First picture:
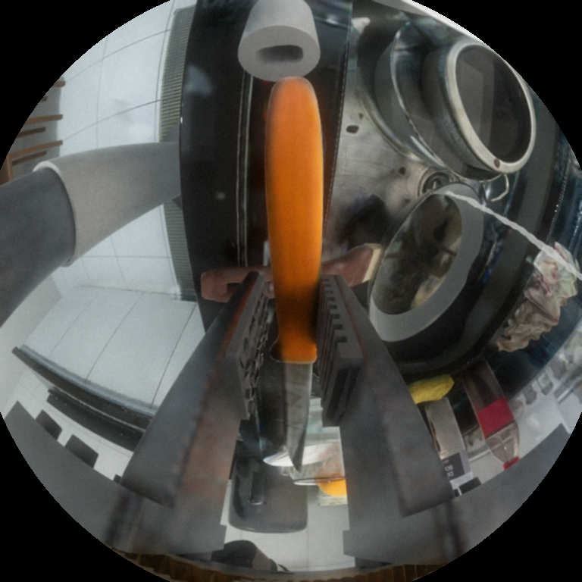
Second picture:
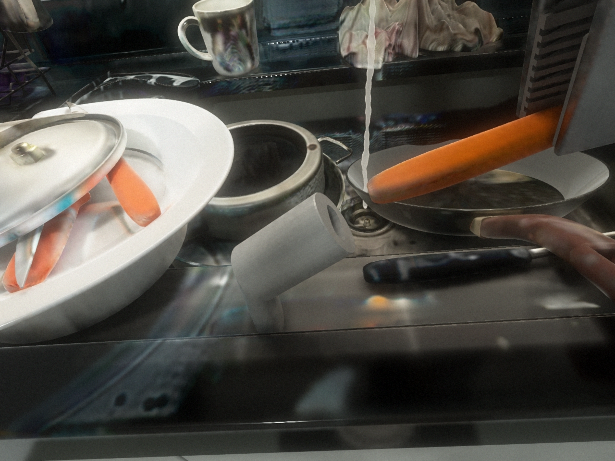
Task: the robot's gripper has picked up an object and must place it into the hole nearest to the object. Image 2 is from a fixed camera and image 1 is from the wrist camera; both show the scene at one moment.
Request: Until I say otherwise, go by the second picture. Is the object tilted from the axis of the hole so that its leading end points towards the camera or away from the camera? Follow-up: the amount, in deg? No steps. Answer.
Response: Towards, 11.3°
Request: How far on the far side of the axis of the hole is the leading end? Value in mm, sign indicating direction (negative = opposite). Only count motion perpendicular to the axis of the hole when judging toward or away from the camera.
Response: 3.7
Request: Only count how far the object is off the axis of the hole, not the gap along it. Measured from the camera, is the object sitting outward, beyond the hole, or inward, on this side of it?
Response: Outward
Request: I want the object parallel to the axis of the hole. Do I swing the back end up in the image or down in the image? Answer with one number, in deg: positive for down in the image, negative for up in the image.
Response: -11.9
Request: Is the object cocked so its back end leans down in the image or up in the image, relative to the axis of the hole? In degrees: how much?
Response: Down, 11.9°
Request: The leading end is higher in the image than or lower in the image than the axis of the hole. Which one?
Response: Higher
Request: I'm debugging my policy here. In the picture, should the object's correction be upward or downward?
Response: Downward
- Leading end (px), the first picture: (292, 80)
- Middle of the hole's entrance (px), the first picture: (278, 55)
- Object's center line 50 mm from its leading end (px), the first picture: (296, 223)
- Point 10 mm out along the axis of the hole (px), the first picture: (278, 68)
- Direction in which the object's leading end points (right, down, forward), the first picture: [-0.02, -0.94, -0.34]
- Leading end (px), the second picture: (369, 193)
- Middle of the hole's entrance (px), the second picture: (335, 222)
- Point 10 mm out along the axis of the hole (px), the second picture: (355, 209)
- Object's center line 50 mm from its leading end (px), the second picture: (492, 147)
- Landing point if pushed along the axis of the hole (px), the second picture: (334, 215)
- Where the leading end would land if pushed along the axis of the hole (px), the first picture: (291, 55)
